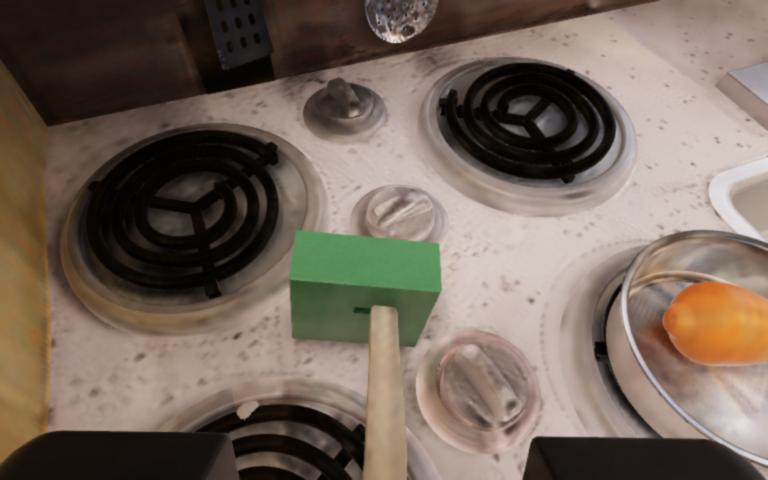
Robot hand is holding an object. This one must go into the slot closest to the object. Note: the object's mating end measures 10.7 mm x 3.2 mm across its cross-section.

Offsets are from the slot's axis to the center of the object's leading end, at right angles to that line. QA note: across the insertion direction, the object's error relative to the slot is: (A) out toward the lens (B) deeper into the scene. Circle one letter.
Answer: A
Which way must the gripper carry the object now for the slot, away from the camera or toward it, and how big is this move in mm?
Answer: Away from the camera, 7.0 mm.
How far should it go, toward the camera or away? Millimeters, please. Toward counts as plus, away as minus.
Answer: -7.0 mm
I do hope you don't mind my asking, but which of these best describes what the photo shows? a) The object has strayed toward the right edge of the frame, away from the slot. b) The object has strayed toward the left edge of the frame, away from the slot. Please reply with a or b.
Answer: a
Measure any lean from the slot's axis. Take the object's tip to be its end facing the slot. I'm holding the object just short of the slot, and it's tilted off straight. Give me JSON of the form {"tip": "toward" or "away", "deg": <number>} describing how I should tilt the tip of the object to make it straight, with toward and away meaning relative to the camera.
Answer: {"tip": "toward", "deg": 8}
